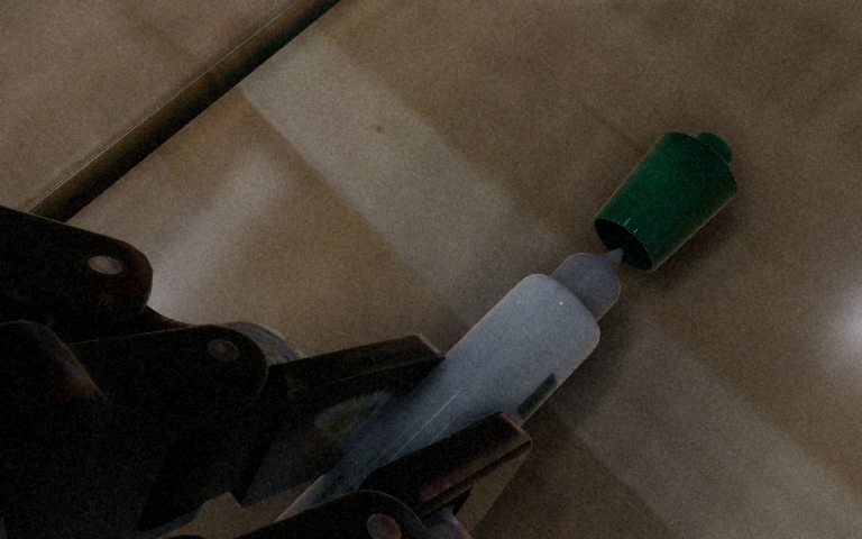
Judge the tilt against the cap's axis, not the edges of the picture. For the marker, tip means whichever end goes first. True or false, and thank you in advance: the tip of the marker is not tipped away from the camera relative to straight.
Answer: False
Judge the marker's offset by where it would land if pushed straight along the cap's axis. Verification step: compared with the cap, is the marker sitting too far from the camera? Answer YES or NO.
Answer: NO
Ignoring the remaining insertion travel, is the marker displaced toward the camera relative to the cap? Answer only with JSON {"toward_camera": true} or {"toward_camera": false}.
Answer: {"toward_camera": true}
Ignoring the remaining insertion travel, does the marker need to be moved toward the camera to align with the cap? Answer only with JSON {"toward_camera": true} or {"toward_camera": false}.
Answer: {"toward_camera": false}
